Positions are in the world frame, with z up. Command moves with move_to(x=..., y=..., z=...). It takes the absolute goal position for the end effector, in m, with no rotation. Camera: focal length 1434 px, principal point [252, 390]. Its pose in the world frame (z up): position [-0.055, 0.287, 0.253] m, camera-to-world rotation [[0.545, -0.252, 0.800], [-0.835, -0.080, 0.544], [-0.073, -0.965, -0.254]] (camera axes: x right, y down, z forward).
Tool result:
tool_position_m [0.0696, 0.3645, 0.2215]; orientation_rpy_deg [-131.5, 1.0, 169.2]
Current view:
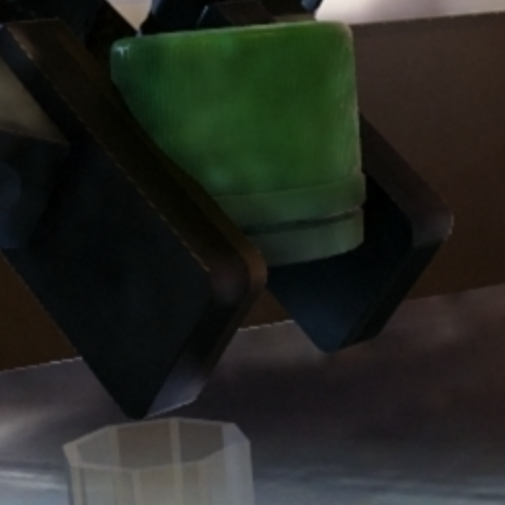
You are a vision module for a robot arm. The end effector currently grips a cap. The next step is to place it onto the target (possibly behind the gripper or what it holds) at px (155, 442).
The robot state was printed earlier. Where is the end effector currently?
[0.0696, 0.3645, 0.2215]
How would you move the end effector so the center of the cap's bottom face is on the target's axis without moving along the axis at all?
move_to(x=0.0602, y=0.3720, z=0.2215)
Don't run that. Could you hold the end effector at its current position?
move_to(x=0.0696, y=0.3645, z=0.2215)
